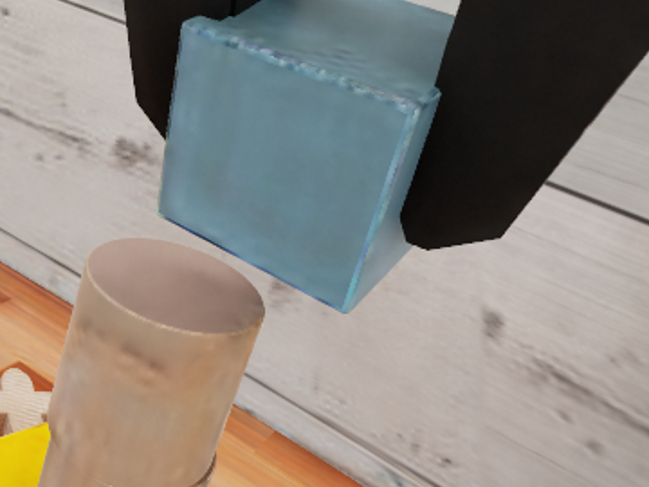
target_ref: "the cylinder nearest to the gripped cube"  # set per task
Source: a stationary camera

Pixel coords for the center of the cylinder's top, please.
[176, 280]

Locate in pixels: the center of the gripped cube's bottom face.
[300, 217]

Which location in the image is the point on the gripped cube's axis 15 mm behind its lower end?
[325, 123]

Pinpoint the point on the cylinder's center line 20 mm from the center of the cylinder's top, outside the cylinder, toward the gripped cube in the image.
[211, 164]

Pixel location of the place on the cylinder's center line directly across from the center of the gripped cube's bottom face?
[207, 176]

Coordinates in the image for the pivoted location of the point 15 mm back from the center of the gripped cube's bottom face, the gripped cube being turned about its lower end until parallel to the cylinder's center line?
[336, 117]

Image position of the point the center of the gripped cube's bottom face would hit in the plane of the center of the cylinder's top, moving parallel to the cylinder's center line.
[261, 324]

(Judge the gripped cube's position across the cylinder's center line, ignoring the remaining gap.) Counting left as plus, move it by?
14.2 mm

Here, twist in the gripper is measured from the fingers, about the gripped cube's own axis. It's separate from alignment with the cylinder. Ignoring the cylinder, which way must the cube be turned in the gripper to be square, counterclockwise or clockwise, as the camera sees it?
It must be turned counterclockwise in the gripper.

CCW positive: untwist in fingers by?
+7°

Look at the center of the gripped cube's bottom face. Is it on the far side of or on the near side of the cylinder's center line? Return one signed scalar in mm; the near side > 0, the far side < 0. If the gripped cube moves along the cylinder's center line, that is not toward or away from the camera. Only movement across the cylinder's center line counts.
4.5

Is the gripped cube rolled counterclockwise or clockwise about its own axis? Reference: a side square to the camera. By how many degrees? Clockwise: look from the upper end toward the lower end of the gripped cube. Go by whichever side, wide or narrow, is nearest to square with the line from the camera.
21 degrees clockwise

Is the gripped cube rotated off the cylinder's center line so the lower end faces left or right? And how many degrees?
5 degrees right

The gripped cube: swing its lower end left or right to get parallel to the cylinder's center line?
Left

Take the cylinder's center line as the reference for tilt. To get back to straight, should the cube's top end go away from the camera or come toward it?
Away
